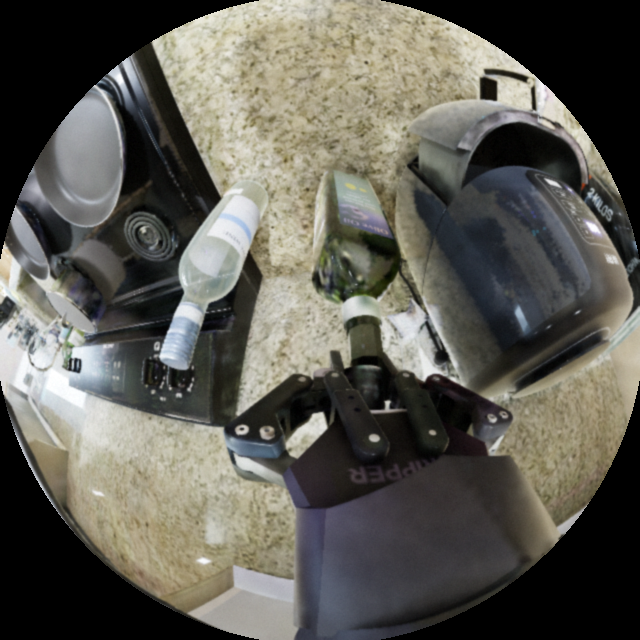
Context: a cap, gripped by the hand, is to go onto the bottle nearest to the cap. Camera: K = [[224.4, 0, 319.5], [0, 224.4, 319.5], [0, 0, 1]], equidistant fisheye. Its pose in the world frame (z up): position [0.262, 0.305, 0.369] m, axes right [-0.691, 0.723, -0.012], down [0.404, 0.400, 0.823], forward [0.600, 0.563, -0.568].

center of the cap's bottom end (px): (361, 372)
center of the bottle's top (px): (366, 362)
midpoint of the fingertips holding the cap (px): (357, 362)
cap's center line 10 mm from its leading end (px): (361, 386)
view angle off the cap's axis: 72°
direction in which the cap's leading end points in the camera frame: [0.02, -0.85, 0.52]
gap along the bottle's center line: 7 mm
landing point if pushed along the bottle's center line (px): (360, 363)

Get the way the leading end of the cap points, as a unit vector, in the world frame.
[-0.04, -0.03, -1.00]

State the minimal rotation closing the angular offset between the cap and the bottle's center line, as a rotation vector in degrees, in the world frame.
[2, -2, 0]

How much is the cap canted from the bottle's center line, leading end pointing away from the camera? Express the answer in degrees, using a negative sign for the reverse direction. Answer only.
-3

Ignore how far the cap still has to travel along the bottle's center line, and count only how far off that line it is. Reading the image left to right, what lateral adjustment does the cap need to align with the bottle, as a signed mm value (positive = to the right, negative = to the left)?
+5 mm
